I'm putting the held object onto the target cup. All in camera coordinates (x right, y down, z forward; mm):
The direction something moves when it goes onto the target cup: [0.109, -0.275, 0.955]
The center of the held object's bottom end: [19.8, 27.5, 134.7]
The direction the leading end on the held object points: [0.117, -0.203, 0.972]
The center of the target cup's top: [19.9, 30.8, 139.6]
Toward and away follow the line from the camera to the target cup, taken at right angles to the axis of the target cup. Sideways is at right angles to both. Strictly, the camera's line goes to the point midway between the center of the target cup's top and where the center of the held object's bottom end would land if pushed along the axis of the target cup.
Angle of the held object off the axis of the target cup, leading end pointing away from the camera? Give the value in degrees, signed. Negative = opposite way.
4
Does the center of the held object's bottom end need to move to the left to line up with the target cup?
Yes
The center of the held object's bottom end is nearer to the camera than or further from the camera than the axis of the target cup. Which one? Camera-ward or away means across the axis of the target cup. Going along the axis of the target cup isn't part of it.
Nearer
